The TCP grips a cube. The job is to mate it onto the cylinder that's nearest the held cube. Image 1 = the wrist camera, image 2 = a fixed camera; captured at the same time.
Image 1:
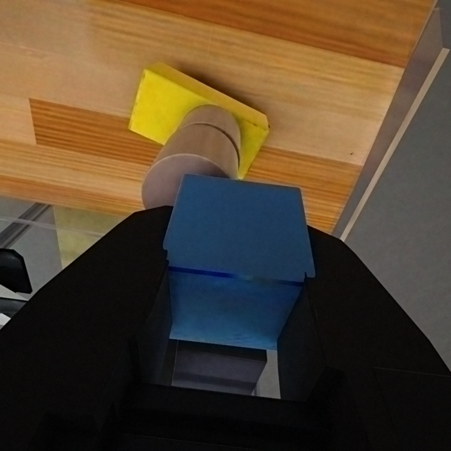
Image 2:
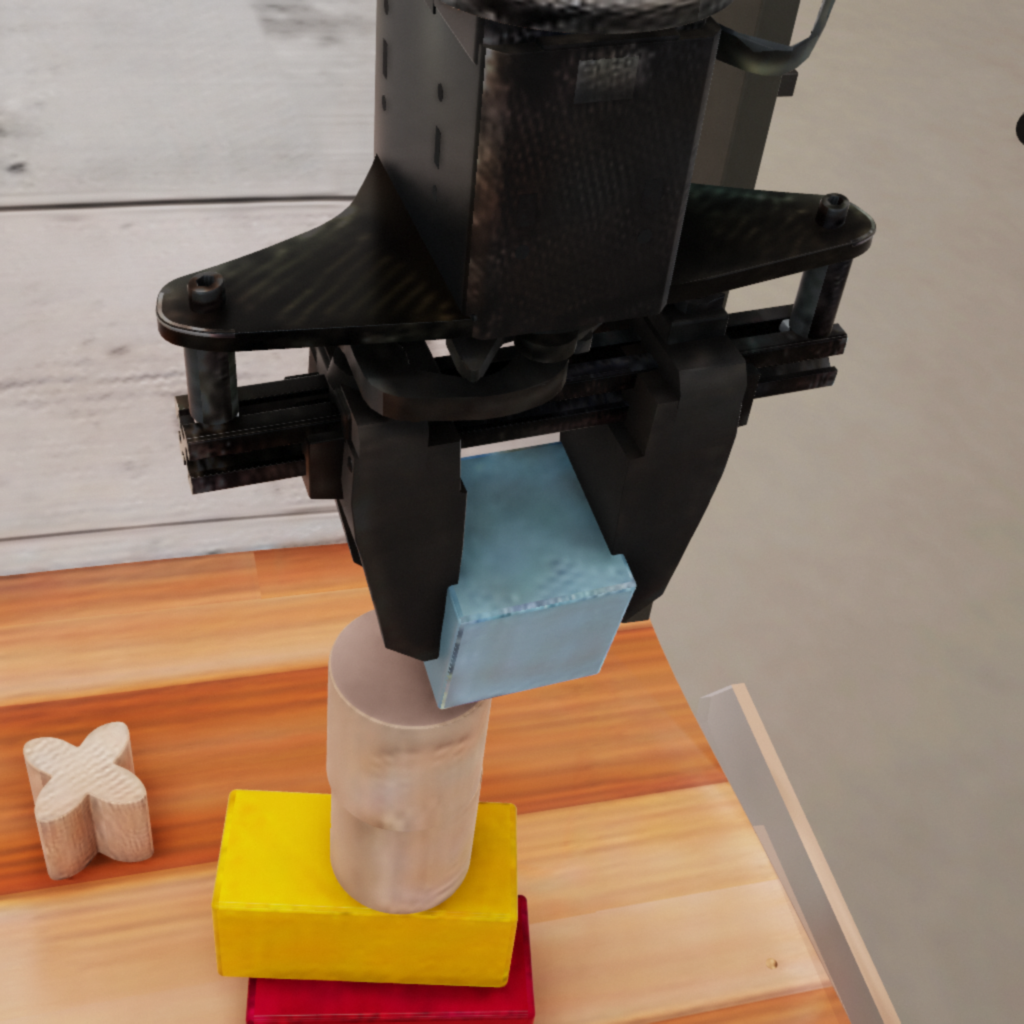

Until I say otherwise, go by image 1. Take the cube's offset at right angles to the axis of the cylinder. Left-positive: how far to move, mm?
14 mm

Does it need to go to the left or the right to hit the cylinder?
left

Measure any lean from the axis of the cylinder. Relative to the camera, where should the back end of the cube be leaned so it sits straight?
Toward the camera
